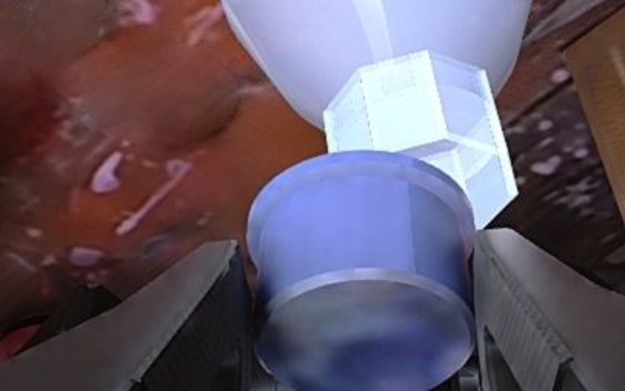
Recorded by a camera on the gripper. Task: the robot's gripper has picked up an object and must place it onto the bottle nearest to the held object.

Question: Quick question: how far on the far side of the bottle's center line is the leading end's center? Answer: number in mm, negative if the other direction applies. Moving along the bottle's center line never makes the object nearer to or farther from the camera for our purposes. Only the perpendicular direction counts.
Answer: 1
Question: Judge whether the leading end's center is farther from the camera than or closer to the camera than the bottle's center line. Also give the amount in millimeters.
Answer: Farther, 1 mm
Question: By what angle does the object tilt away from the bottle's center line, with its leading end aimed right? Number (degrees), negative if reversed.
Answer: 5
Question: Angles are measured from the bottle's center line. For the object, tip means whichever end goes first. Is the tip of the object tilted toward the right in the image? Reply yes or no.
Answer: yes
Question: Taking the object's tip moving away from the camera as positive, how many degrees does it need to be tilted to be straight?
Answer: -5°
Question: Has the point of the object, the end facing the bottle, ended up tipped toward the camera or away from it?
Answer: Away from it
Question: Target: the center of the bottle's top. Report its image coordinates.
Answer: (427, 194)
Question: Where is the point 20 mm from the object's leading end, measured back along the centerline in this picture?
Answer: (364, 345)
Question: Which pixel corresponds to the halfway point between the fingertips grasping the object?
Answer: (361, 278)
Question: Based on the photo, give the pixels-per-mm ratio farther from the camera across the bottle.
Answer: 4.2
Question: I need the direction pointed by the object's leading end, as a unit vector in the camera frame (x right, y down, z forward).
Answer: [-0.03, -0.65, 0.76]
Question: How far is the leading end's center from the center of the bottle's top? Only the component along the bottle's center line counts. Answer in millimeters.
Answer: 3 mm
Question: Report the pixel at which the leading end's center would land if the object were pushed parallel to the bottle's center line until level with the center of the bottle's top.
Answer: (358, 213)
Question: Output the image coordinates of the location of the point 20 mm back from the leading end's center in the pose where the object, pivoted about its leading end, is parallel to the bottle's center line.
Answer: (380, 350)
